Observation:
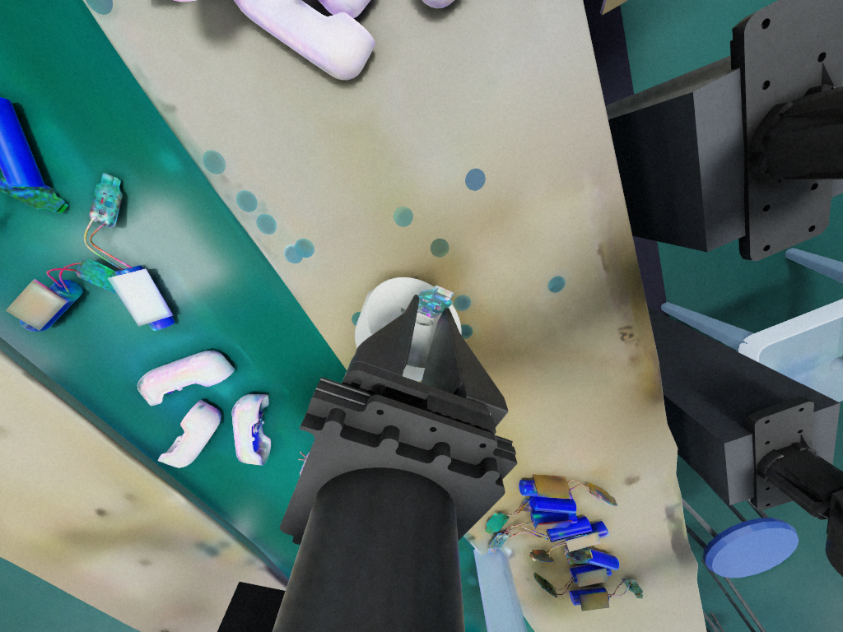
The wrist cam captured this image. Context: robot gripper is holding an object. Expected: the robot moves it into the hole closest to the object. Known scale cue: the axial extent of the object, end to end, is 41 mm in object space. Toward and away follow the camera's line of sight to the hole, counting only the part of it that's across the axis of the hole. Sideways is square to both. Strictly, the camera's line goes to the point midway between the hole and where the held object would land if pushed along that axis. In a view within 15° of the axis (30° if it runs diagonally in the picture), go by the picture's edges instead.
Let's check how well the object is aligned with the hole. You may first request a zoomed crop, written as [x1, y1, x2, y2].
[380, 250, 480, 350]
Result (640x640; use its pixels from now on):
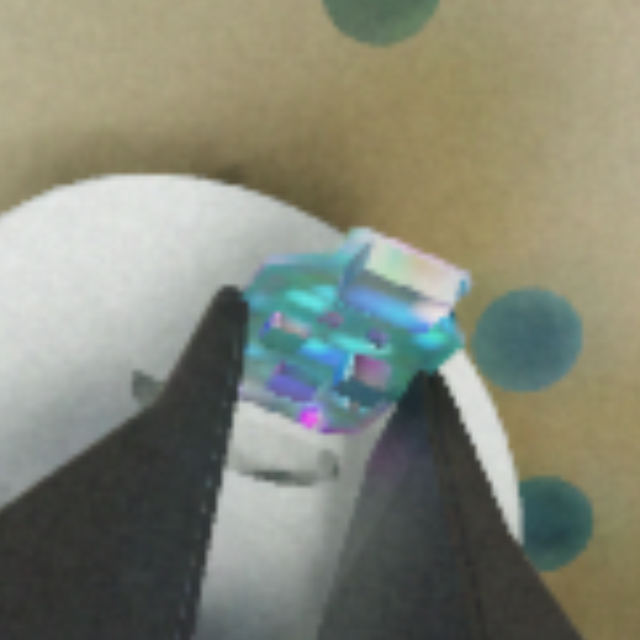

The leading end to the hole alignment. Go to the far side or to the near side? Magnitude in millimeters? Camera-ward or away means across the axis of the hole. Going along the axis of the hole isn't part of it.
0.4 mm to the near side

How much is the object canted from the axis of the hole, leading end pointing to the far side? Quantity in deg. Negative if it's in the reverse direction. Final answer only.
11

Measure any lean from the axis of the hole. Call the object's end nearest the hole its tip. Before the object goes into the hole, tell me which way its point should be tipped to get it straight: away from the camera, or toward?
Toward

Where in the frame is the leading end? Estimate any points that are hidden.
(262, 408)

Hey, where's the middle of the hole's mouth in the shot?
(233, 440)

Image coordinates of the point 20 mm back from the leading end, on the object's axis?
(331, 340)

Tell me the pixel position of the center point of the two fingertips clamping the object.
(314, 380)

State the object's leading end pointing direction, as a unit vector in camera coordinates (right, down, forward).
[-0.34, 0.32, 0.88]

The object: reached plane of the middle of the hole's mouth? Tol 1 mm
No

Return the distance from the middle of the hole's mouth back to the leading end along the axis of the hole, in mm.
7.2

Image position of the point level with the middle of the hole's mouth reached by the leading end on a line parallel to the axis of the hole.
(237, 440)

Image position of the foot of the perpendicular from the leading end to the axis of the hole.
(259, 408)
